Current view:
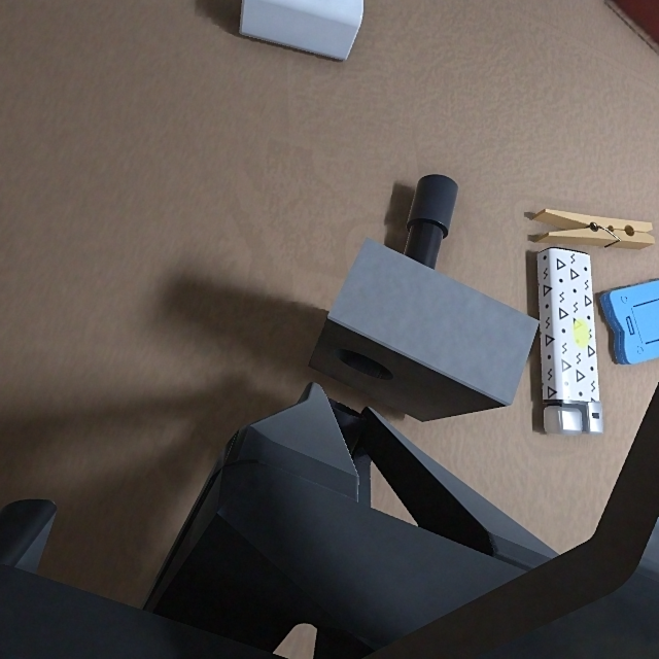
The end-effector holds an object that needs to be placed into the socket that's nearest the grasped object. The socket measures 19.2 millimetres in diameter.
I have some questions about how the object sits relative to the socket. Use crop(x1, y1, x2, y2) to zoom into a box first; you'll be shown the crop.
crop(300, 320, 440, 460)
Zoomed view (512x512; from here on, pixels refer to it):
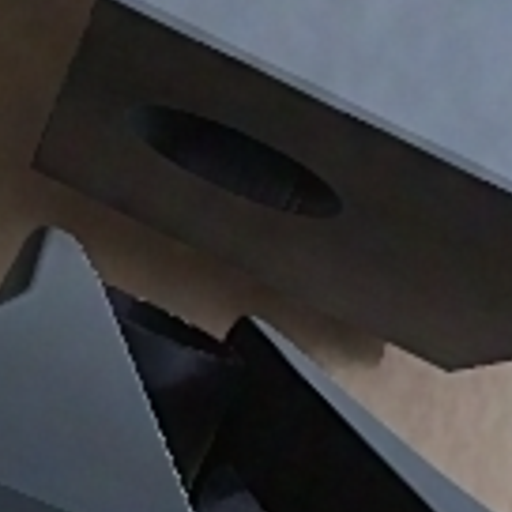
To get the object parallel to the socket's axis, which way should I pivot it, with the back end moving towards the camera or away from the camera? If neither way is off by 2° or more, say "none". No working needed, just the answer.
towards
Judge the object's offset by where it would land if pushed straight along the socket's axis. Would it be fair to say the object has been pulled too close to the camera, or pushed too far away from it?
pushed
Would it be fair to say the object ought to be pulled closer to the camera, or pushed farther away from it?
pulled
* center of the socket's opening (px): x=232, y=162
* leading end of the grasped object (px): x=152, y=317
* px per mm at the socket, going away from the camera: 3.1
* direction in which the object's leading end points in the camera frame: [0.42, -0.91, 0.02]
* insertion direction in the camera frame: [0.42, -0.86, 0.29]
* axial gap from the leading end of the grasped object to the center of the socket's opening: 12.7 mm
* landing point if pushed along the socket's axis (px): x=212, y=185
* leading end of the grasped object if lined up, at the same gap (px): x=167, y=304
